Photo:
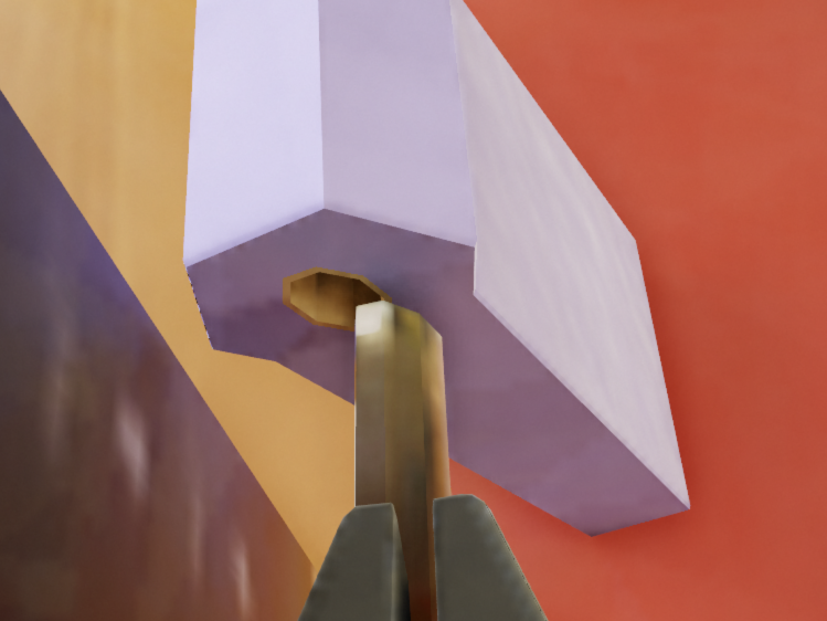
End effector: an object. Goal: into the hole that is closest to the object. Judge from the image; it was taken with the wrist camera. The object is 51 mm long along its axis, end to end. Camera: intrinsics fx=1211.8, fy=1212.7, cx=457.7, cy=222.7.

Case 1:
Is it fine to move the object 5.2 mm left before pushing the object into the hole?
No. Tilt the object's back end 8 degrees farther from the camera, pivoting on its leading end. Then make that move, and guide it straight in.
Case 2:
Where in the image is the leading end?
(398, 326)
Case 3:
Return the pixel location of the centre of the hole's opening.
(337, 300)
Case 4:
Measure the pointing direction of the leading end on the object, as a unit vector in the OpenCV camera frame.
[-0.06, -0.73, 0.68]
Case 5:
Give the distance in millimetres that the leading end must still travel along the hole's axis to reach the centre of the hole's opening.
2.9 mm
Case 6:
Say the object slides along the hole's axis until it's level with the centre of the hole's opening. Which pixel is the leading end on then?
(396, 297)
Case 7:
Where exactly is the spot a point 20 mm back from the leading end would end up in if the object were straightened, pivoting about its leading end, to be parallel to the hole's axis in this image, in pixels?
(412, 548)
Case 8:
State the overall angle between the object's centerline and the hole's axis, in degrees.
8 degrees
